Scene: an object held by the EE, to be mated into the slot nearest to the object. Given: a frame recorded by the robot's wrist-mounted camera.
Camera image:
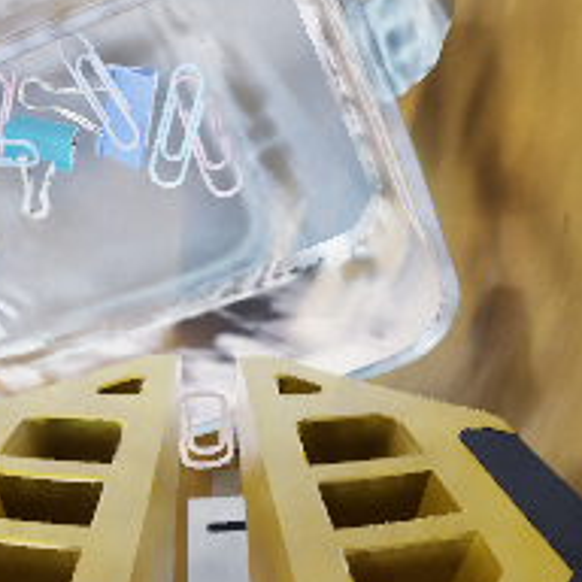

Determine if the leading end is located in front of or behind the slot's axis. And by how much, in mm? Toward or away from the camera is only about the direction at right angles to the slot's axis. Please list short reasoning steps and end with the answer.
Leading end at [207, 465], slot at [229, 526]
Gap along the axis ≈ 32.7 mm
Pushed straight in, it lands at [230, 526]
Its miss has a component of 0.2 px away from the viewer
Scale that way ≈ 4.45 px/mm
Offset = 0.2 / 4.45 = 0.0 mm
So: 0.0 mm
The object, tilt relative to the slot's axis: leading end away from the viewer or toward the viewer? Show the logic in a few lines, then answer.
If it were straight, the object would be seen about 25° from end-on
It's seen about 20° from end-on
Its rear end leans 25 - 20 = 5° toward the viewer, so its leading end points away from the viewer
So: Away
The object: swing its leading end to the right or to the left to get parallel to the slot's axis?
Right
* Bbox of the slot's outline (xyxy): [206, 520, 253, 532]
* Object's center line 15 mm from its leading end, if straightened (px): [193, 426]
